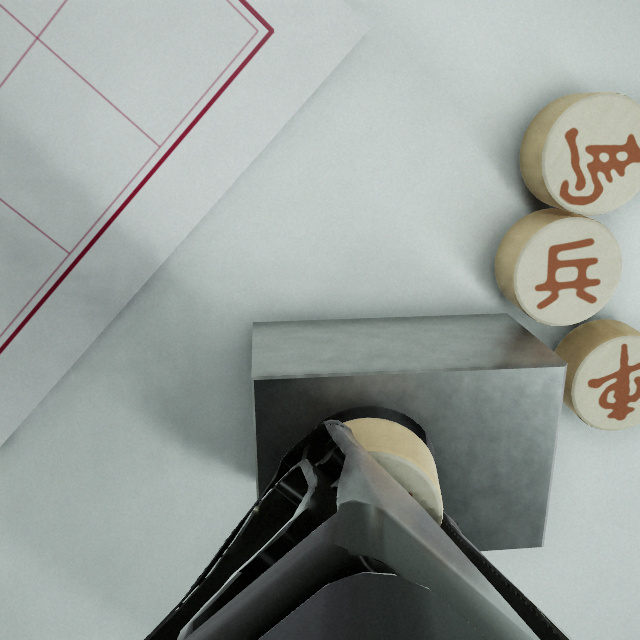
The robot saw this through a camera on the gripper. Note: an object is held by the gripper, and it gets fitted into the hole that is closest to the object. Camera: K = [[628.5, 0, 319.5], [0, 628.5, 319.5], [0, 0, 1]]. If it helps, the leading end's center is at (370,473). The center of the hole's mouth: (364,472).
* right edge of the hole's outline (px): (434,451)
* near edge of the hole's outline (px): (346,409)
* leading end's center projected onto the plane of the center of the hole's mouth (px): (366,459)

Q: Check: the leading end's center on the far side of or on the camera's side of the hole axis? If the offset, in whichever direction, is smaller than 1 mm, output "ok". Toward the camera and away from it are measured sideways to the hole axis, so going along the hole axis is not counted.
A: camera's side
